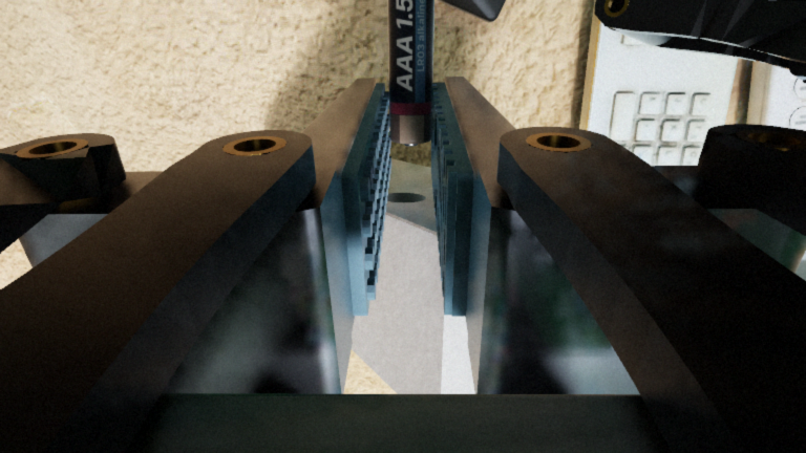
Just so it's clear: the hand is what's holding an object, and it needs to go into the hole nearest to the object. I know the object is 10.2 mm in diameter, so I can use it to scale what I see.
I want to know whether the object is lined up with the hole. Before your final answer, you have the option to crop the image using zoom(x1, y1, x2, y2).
zoom(240, 0, 550, 310)
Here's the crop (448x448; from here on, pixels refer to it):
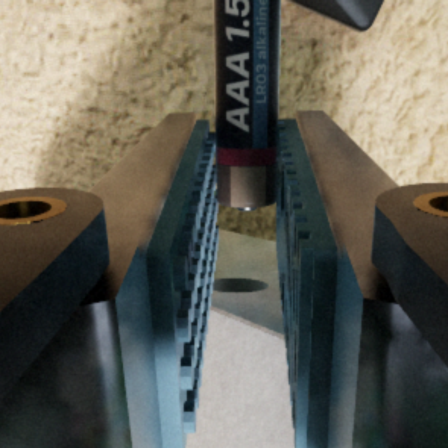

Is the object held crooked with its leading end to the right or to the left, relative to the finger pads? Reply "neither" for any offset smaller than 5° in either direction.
neither

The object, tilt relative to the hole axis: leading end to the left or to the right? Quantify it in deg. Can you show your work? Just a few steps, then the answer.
Leading end at [246, 209]
30 mm back along its center line: [247, 14]
If it were straight, that would be at [249, 17]
The difference has a component of 2.9 px to the left
At about 6.46 px/mm, that's 2.9 / 6.46 = 0.4 mm
Its rear end leans asin(0.4 / 30) = 1° that way, so its leading end points to the right
Final answer: 1° right

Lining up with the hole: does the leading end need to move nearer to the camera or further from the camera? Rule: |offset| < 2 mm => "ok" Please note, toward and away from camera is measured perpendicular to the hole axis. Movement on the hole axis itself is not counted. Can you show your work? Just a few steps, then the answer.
Leading end at [246, 209], hole at [235, 285]
Gap along the axis ≈ 14.8 mm
Pushed straight in, it lands at [245, 294]
Its miss has a component of 9.2 px nearer to the camera
Scale that way ≈ 1.24 px/mm
Offset = 9.2 / 1.24 = 7.4 mm
Final answer: further
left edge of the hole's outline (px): [202, 284]
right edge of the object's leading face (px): [276, 209]
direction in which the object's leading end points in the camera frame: [0.00, 0.93, 0.36]
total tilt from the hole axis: 5°
